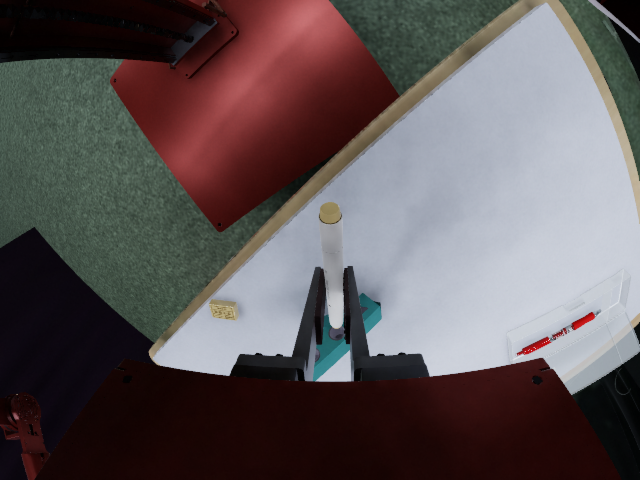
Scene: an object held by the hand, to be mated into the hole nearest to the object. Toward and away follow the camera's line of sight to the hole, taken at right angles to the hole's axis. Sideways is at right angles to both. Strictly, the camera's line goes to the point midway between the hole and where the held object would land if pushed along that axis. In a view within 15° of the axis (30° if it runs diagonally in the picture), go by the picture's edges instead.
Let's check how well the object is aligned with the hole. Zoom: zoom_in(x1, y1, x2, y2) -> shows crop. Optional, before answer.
zoom_in(300, 280, 400, 380)
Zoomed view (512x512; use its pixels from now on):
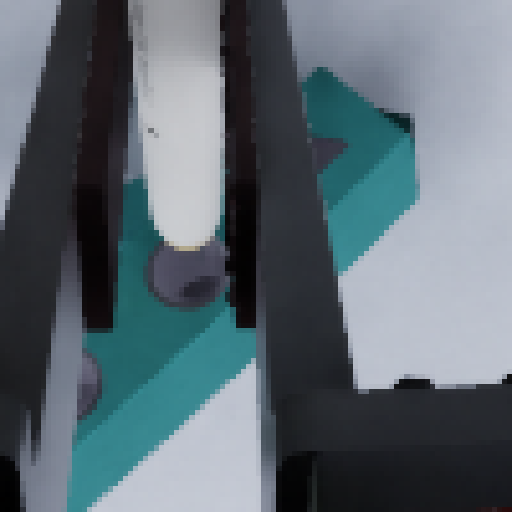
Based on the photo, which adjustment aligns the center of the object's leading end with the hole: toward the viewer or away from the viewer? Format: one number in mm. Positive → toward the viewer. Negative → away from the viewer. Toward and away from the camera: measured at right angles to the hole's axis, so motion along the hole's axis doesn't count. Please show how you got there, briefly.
Leading end at (187, 225), hole at (188, 269)
Gap along the axis ≈ 11.4 mm
Pushed straight in, it lands at (198, 251)
Its miss has a component of 12.3 px away from the viewer
Scale that way ≈ 5.03 px/mm
Offset = 12.3 / 5.03 = 2.4 mm
Final answer: 2.4
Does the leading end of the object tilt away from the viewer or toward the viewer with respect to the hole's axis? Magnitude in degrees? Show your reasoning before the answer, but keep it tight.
Leading end at (187, 225)
50 mm back along its center line: (180, 97)
If it were straight, that would be at (123, 87)
The difference has a component of 30.5 px toward the viewer
At about 5.93 px/mm, that's 30.5 / 5.93 = 5.1 mm
Its tail end leans asin(5.1 / 50) = 6° that way, so its leading end points away from the viewer
Final answer: 6° away
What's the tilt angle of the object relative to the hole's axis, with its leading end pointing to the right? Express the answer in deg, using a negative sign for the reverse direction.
-8
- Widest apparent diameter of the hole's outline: 75 px
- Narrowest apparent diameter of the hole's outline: 67 px
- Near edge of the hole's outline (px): (203, 300)
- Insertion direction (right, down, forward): [0.23, 0.64, 0.74]
